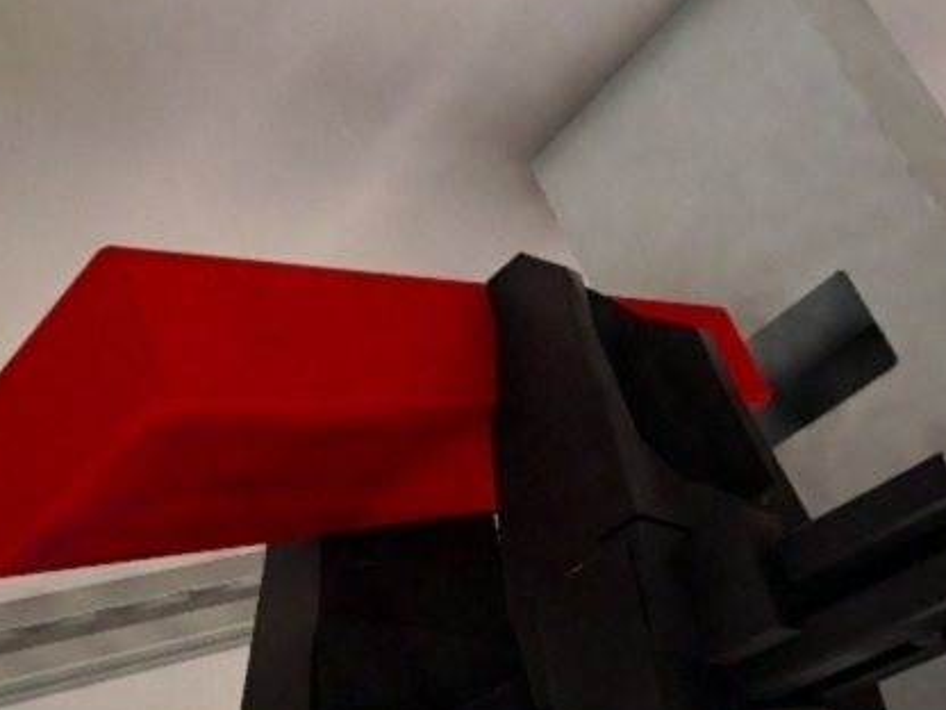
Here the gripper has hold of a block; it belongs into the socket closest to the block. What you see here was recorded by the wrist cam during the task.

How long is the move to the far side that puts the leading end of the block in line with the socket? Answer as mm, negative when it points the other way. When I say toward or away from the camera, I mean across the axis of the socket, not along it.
-8.9
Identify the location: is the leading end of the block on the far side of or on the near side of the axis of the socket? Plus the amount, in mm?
Far side, 8.9 mm
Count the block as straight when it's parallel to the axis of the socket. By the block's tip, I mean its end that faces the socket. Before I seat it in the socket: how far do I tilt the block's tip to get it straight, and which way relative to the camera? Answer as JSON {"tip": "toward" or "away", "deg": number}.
{"tip": "toward", "deg": 3.8}
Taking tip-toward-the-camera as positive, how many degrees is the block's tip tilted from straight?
-3.8 degrees
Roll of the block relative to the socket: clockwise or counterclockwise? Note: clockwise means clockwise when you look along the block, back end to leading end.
Clockwise
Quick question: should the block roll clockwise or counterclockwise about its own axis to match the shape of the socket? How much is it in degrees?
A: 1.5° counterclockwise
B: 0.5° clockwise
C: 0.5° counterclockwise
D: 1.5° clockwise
A
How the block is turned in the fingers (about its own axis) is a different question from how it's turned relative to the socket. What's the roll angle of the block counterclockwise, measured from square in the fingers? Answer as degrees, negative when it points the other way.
0.7
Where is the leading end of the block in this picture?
[671, 406]
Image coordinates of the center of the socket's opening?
[785, 375]
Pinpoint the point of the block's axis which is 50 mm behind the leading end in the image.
[418, 408]
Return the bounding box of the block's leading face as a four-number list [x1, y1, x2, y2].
[578, 305, 778, 500]
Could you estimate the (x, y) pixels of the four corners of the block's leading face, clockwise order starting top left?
[578, 412], [728, 305], [778, 398], [618, 500]
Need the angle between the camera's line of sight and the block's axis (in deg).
31.9°
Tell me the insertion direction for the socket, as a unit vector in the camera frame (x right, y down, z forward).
[0.69, 0.01, 0.72]
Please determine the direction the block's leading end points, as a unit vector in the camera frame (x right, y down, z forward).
[0.64, 0.01, 0.77]
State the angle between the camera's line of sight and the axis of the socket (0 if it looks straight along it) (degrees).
30.3°
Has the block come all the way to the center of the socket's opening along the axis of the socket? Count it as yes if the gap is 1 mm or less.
No
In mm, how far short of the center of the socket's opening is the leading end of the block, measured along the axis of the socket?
15.0 mm
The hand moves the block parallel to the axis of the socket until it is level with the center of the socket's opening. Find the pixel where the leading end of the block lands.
[731, 405]
